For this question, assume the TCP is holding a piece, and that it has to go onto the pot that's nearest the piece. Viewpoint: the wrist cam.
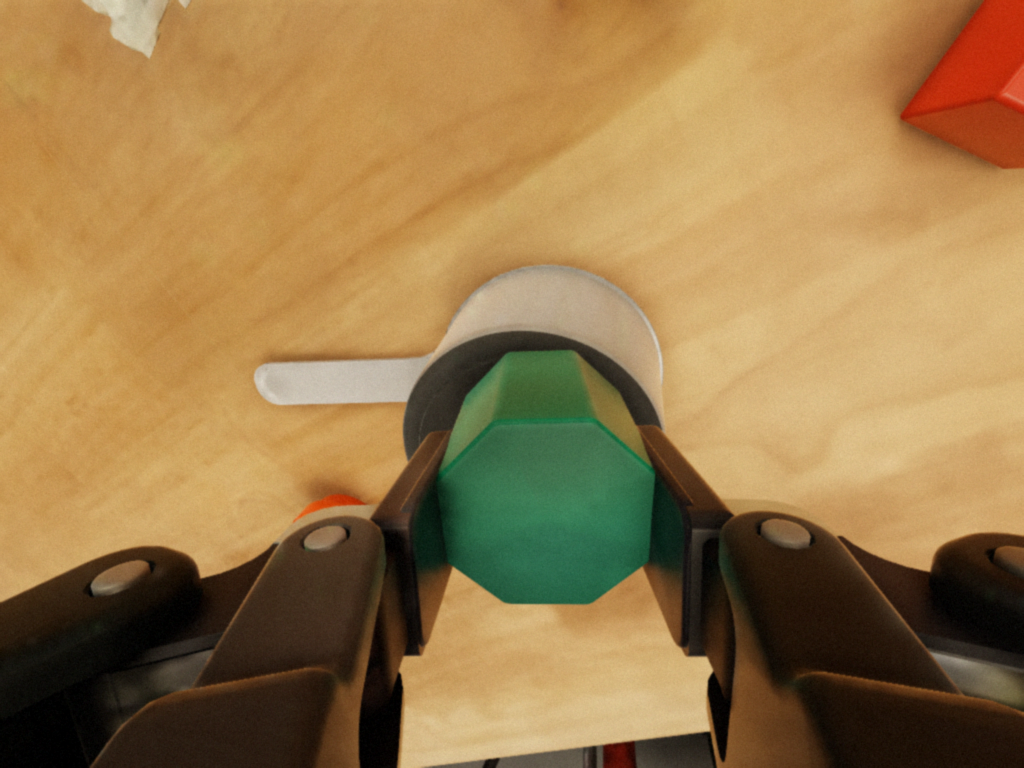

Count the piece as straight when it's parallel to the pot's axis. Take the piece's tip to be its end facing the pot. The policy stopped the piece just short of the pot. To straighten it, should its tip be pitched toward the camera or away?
Its tip should be pitched toward the camera.
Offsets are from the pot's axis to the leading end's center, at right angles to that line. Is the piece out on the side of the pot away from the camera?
No
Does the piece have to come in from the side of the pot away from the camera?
No
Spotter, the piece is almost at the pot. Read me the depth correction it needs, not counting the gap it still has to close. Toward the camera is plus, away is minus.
-16.0 mm
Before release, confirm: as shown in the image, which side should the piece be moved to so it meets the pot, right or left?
Left
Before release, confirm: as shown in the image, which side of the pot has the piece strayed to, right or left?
Right
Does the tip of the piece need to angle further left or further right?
Further right
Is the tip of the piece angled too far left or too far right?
Too far left
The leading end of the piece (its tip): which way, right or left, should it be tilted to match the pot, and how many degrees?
Right, 6°
